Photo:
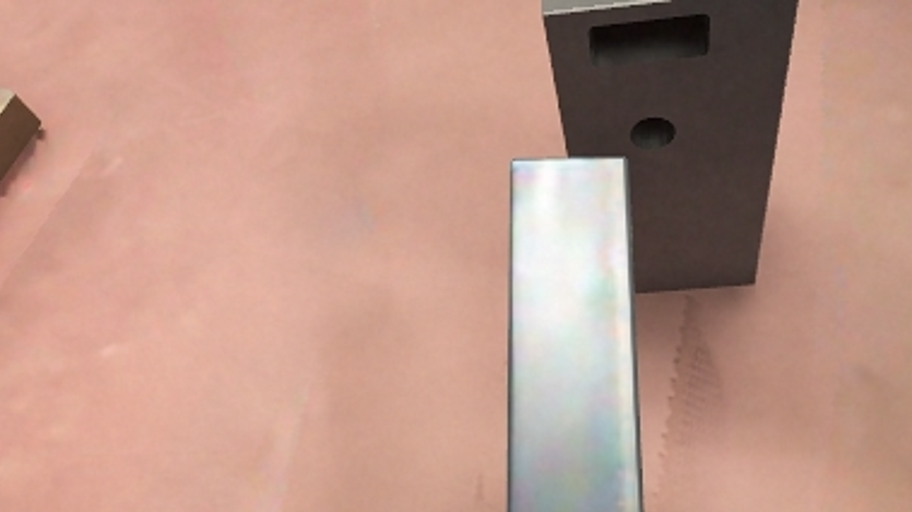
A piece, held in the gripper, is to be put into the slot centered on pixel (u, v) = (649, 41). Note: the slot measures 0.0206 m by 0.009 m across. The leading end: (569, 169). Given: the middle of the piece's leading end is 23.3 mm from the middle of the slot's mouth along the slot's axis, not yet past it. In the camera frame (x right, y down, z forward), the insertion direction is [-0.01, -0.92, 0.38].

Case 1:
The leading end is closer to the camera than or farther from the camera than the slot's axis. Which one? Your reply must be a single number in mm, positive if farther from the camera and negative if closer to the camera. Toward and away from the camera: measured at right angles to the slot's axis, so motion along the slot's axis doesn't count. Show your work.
Leading end at (569, 169), slot at (649, 41)
Gap along the axis ≈ 23.3 mm
Pushed straight in, it lands at (567, 64)
Its miss has a component of 16.3 px farther from the camera
Scale that way ≈ 4.51 px/mm
Offset = 16.3 / 4.51 = 3.6 mm
Answer: 3.6
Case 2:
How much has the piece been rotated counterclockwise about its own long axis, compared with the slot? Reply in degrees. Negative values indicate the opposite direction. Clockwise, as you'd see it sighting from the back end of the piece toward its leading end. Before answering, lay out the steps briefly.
Across its leading end, its midline runs from (511, 170) to (627, 168)
Matched to the slot, that would run from (511, 174) to (627, 163)
So it's rolled about 7° clockwise
Answer: -7
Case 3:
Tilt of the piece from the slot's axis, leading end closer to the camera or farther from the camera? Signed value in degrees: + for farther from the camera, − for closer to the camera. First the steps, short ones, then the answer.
If it were straight, the piece would be seen about 50° from end-on
It's seen about 54° from end-on
Its back end leans 54 - 50 = 4° farther from the camera, so its leading end points closer to the camera
Answer: -4
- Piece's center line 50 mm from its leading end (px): (574, 453)
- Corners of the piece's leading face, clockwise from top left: (509, 155), (629, 153), (626, 182), (512, 184)
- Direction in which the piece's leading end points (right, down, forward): [-0.01, -0.95, 0.32]
